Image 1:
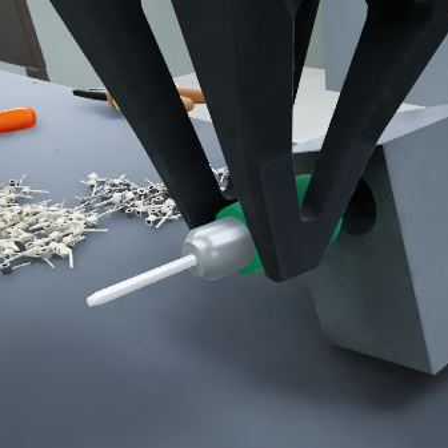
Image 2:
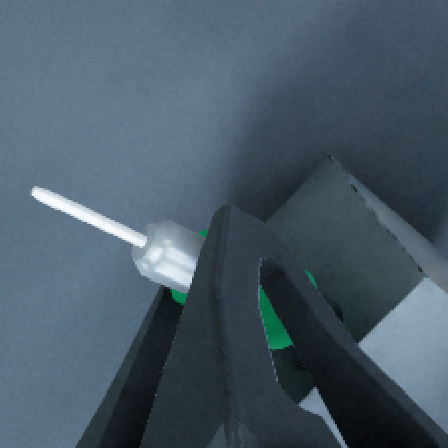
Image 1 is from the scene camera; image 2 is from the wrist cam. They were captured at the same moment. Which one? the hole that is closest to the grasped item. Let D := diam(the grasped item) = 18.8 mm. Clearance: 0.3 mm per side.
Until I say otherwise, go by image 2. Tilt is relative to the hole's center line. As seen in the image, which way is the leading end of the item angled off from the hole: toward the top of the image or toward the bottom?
top
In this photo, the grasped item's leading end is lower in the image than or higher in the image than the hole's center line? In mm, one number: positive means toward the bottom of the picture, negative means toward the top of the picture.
-1.7
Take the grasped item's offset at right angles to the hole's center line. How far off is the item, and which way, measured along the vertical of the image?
1.7 mm toward the top
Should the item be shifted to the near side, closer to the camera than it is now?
No
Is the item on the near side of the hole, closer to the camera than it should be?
Yes
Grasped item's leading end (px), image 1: (317, 208)
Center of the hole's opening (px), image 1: (349, 202)
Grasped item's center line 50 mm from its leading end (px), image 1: (147, 278)
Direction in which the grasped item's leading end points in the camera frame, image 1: [0.64, -0.35, 0.68]
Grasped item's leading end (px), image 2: (291, 310)
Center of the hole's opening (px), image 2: (310, 332)
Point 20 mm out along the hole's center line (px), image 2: (249, 292)
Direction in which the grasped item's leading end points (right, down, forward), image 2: [0.71, 0.41, 0.58]
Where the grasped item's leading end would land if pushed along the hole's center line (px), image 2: (318, 329)
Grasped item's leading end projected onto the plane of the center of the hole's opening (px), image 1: (342, 197)
